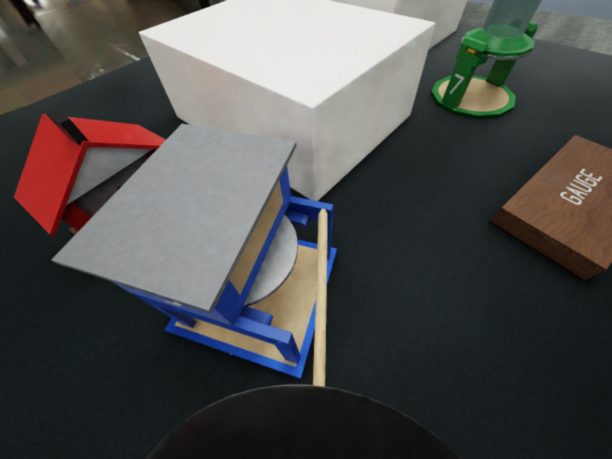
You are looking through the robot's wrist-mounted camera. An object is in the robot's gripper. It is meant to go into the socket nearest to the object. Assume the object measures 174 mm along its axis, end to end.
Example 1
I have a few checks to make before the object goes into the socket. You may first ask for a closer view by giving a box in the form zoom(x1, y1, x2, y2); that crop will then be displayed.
zoom(250, 160, 350, 260)
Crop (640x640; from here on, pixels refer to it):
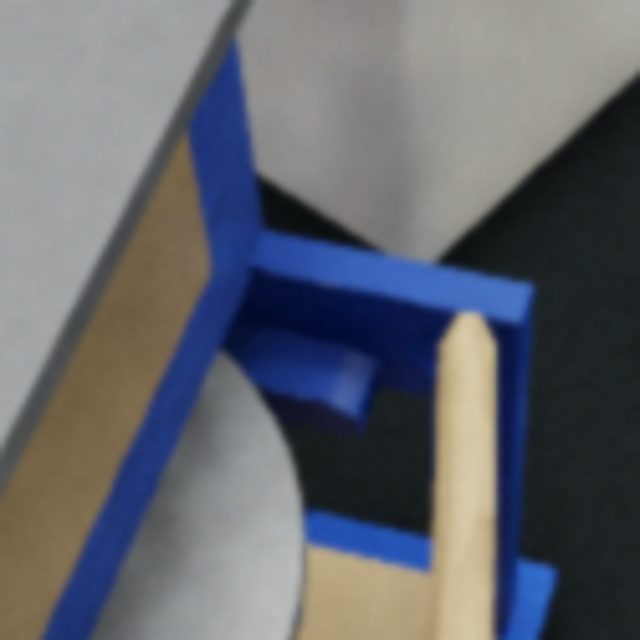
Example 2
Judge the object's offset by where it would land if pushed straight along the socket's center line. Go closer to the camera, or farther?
Farther.
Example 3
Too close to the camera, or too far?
Too close.
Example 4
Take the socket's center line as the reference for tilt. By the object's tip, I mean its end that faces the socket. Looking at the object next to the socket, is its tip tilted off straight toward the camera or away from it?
Its tip is tilted off toward the camera.
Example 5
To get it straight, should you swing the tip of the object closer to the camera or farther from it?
farther
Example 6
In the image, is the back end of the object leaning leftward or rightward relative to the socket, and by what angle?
Rightward, 15°
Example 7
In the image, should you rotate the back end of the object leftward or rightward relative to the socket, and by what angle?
Leftward, 15°
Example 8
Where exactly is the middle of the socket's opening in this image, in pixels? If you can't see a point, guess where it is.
(449, 356)
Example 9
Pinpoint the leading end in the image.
(468, 316)
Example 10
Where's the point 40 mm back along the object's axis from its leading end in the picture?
(462, 580)
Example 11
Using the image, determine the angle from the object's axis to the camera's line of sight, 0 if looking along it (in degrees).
58°
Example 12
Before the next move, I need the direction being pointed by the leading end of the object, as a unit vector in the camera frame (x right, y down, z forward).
[0.05, -0.89, 0.45]
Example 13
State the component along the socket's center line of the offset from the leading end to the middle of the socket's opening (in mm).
5 mm
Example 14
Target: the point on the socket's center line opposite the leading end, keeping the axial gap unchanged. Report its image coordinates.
(440, 383)
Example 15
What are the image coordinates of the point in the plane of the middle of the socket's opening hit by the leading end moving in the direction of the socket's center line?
(478, 288)
